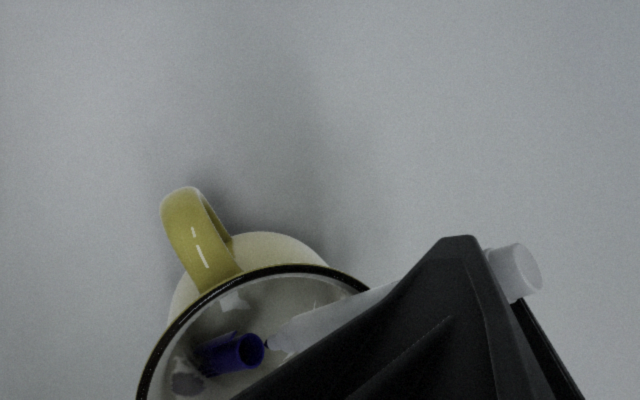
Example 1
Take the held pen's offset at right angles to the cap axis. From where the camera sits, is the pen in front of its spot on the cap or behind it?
behind
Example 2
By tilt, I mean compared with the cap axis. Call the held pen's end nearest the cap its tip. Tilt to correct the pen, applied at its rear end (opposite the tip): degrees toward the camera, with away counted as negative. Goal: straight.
-5°
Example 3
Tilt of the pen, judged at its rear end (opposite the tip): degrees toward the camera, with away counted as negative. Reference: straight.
5°
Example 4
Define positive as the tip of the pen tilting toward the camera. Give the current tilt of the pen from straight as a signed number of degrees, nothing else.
-5
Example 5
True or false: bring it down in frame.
True
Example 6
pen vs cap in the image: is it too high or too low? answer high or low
high
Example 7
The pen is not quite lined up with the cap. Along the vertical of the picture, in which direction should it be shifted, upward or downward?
Downward
